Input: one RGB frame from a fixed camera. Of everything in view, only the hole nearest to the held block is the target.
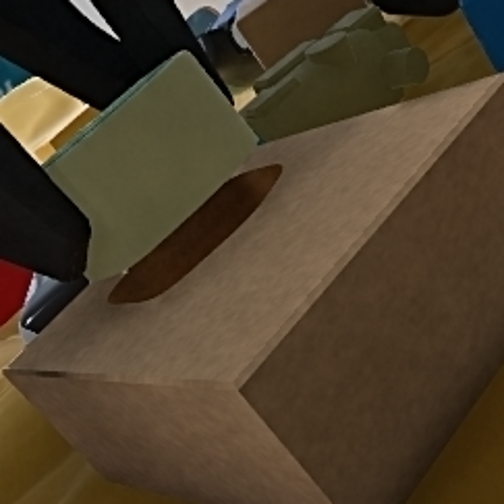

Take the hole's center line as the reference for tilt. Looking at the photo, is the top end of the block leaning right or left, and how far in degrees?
Left, 2.3°
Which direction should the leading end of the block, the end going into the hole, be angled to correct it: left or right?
left
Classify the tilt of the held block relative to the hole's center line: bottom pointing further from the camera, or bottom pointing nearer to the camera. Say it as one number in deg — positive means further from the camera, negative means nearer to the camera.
-4.5
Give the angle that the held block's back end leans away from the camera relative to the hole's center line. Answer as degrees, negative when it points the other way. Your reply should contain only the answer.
4.5
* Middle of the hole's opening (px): (196, 232)
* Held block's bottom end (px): (175, 208)
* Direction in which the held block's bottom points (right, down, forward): [0.60, 0.72, 0.34]
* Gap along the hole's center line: 4.8 mm
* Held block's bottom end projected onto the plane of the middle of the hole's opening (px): (196, 234)
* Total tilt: 5.1°
